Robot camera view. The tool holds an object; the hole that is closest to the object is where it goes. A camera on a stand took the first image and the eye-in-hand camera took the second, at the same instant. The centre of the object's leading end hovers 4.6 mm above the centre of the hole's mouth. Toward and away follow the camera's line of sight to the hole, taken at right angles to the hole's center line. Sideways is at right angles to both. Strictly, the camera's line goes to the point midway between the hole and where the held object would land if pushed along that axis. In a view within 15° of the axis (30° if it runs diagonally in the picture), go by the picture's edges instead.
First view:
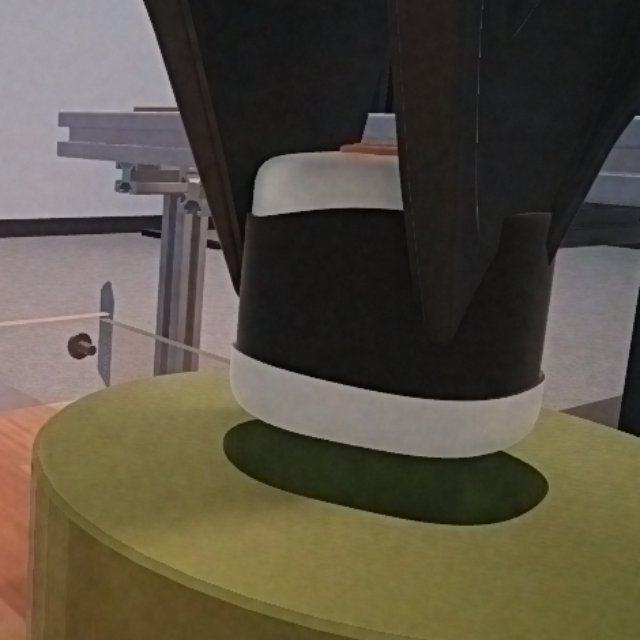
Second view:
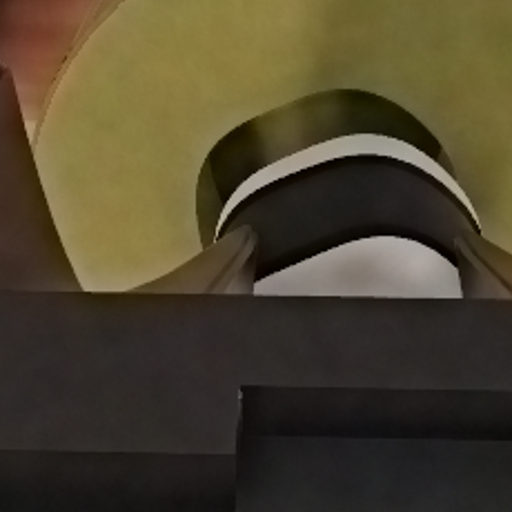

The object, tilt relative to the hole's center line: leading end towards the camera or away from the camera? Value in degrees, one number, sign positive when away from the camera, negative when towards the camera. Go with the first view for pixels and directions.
0
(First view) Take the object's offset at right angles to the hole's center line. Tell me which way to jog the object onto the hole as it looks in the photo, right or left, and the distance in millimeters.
Right, 1 millimeter
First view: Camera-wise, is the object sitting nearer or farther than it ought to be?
farther
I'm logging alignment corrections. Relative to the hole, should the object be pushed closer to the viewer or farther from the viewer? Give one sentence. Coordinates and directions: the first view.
It should be pushed closer to the viewer.
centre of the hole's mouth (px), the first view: (377, 458)
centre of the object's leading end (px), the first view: (374, 412)
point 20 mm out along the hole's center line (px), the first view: (394, 294)
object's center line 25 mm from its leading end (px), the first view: (395, 208)
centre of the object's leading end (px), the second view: (347, 250)
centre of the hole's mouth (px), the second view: (327, 214)
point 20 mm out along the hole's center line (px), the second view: (329, 301)
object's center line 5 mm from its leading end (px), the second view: (348, 271)
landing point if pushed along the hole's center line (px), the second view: (346, 231)
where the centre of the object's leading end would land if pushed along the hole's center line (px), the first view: (370, 448)
